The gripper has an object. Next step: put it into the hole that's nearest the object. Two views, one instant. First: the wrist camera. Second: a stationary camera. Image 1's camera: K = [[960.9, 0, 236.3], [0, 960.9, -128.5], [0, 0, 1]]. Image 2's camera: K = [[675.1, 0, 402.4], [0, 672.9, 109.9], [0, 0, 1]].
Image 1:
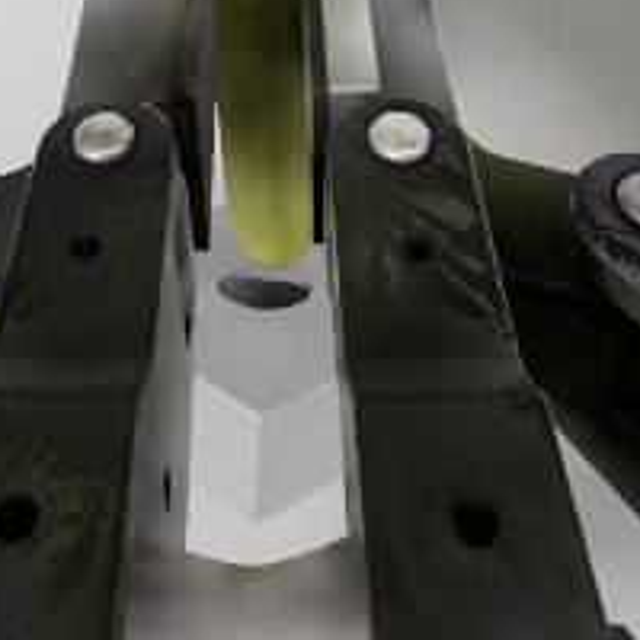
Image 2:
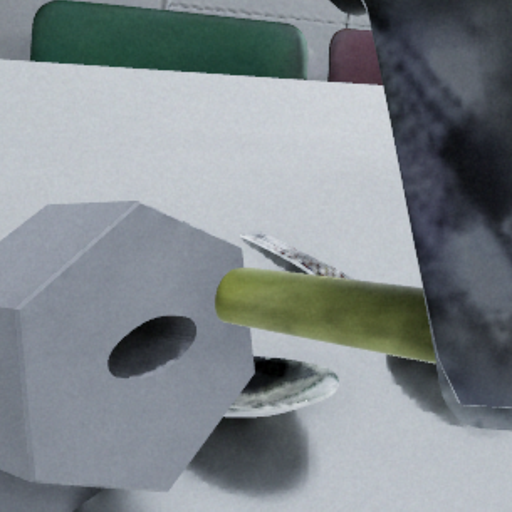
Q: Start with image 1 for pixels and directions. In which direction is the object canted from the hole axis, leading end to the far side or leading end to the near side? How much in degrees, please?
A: 5° to the near side
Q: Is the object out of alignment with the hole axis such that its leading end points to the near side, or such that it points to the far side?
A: Near side
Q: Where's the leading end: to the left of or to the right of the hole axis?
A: Right
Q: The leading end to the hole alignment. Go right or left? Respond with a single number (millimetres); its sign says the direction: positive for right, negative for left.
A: -1.0
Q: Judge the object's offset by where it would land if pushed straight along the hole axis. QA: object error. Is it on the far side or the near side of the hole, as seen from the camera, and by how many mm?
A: Near side, 9.3 mm
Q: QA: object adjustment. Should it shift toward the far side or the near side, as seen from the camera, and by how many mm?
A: Far side, 9.3 mm
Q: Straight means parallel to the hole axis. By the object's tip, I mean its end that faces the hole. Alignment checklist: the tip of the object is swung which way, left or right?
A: right
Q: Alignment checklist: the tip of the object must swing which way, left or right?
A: left
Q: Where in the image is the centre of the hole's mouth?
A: (264, 288)
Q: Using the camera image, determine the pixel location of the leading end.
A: (273, 249)
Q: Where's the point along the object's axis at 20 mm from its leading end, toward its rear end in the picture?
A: (268, 140)
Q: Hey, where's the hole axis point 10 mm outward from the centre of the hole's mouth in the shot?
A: (267, 245)
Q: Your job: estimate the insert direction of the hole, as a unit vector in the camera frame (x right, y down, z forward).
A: [-0.02, 0.88, 0.47]
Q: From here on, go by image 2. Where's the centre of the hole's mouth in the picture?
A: (154, 346)
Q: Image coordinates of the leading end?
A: (234, 293)
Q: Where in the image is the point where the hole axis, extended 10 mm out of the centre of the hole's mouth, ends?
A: (197, 352)
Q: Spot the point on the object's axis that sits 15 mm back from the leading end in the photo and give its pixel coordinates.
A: (324, 306)
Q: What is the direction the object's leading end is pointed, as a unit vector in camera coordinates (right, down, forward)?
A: [-0.87, 0.02, 0.50]
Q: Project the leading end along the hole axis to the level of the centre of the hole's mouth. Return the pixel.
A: (144, 286)
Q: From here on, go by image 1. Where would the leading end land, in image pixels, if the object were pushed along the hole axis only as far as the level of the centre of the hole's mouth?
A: (268, 338)
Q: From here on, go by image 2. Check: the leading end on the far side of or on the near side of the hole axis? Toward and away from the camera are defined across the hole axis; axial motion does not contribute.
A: Near side
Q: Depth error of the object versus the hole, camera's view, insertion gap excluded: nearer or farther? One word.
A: nearer
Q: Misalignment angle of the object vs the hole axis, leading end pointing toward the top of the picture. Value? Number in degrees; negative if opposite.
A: +3
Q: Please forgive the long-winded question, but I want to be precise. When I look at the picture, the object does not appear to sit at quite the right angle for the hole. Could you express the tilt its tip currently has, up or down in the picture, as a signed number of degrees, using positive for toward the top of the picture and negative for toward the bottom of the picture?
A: +3°
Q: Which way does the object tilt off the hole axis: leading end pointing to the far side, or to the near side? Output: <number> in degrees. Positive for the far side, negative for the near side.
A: -6
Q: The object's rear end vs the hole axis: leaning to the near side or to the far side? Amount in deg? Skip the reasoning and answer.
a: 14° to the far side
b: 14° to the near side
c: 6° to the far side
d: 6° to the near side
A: c
